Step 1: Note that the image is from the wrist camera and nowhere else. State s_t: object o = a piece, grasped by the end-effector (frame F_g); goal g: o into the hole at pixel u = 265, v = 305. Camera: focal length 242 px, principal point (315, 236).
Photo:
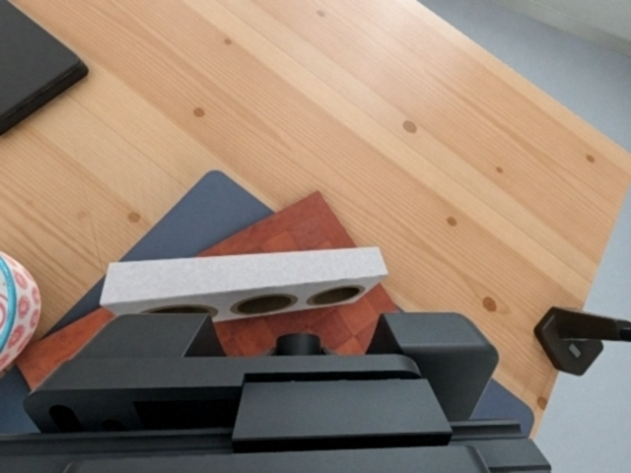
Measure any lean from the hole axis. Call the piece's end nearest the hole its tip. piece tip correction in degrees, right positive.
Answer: -10.3

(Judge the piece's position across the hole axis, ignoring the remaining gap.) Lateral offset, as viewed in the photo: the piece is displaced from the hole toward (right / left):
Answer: Right

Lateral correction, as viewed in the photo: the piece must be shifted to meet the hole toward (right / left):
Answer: Left

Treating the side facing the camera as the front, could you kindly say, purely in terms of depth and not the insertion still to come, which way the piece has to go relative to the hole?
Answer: Toward the front

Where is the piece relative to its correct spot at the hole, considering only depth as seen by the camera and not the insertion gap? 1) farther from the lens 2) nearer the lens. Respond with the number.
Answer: 1

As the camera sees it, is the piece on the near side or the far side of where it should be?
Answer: the far side

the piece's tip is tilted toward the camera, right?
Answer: no

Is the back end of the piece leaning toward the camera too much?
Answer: Yes

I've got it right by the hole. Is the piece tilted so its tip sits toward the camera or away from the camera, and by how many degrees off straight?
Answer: Tip away from the camera, 7.9°
